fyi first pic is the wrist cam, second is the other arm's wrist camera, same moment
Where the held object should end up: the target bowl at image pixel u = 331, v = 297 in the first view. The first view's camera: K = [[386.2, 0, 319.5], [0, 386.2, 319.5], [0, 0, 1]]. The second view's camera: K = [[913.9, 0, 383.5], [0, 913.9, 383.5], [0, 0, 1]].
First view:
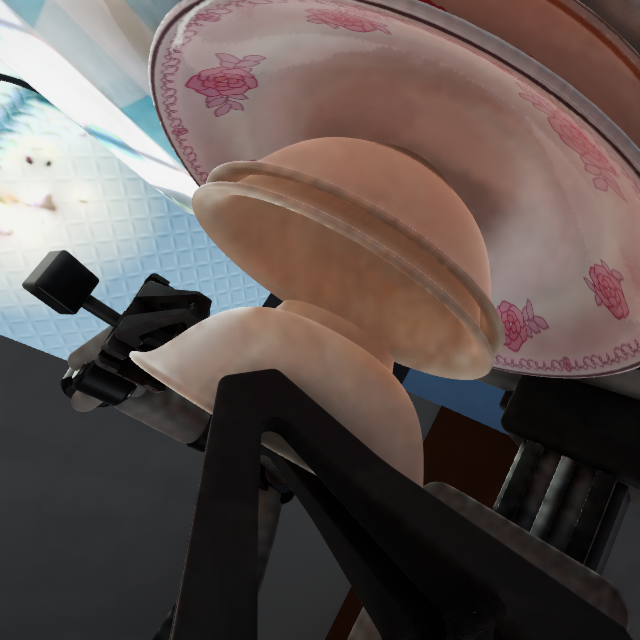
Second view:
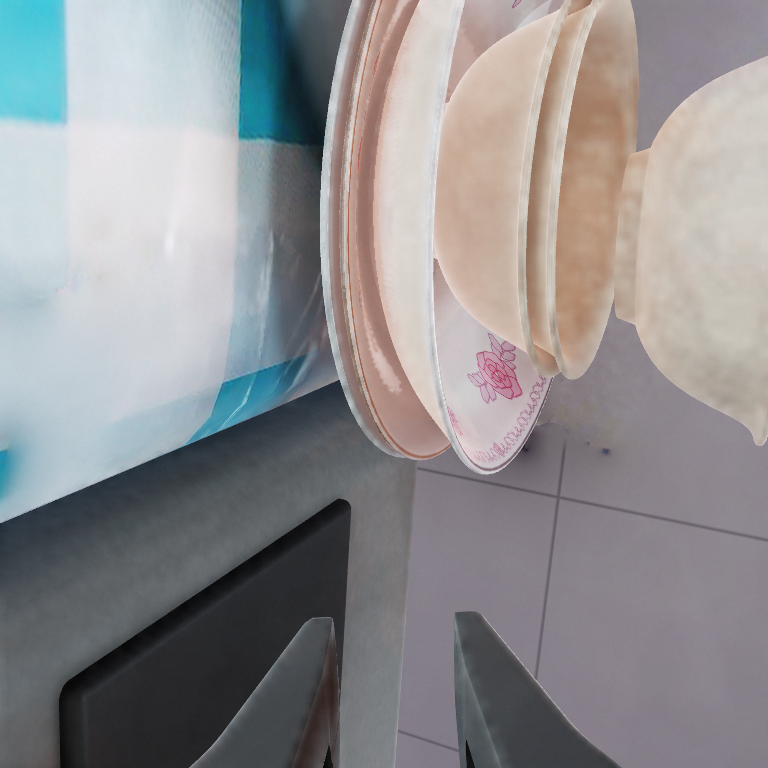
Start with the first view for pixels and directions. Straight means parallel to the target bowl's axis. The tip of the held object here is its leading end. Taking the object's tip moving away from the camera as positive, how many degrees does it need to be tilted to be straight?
-4°

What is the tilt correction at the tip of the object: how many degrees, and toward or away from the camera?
4° toward the camera

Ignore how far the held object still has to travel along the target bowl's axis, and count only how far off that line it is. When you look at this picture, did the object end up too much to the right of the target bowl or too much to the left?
right

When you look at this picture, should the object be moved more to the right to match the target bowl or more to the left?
left

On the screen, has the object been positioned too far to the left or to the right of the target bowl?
It has been positioned too far to the right.

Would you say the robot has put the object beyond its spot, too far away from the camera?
Yes
